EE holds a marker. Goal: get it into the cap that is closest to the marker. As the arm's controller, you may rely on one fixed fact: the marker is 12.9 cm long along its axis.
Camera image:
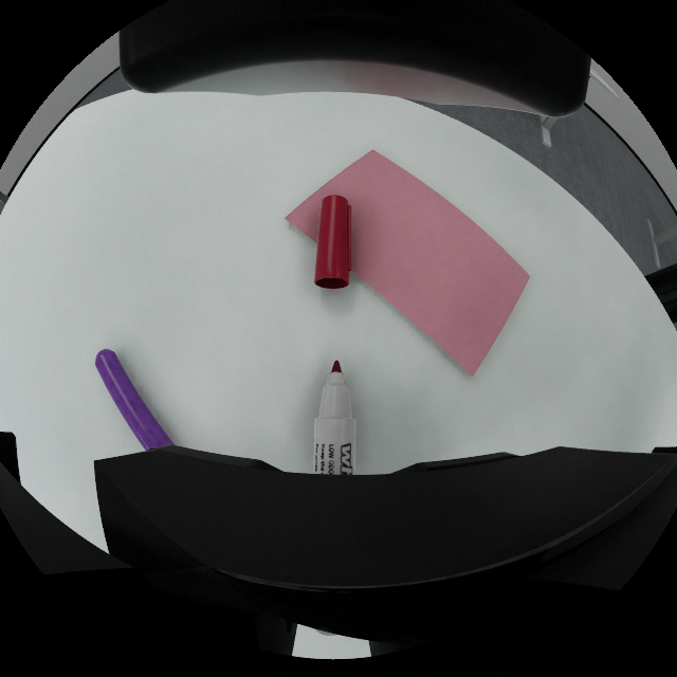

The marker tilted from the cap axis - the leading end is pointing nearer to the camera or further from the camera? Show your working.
Leading end at (336, 359)
30 mm back along its center line: (334, 431)
If it were straight, that would be at (334, 429)
The difference has a component of 3.6 px nearer to the camera
At about 0.52 px/mm, that's 3.6 / 0.52 = 6.9 mm
Its tail end leans asin(6.9 / 30) = 13° that way, so its leading end points further from the camera
Answer: Further
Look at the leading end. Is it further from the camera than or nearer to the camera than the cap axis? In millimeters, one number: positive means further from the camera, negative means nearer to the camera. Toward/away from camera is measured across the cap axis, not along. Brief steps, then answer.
Leading end at (336, 359), cap at (331, 283)
Gap along the axis ≈ 32.8 mm
Pushed straight in, it lands at (338, 285)
Its miss has a component of 1.5 px further from the camera
Scale that way ≈ 0.75 px/mm
Offset = 1.5 / 0.75 = 2.0 mm
Answer: +2.0
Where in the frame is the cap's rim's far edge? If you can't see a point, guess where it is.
(331, 288)
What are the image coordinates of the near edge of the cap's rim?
(331, 277)
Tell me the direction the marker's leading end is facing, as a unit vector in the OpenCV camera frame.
[0.02, -0.93, 0.36]
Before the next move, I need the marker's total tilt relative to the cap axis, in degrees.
13°
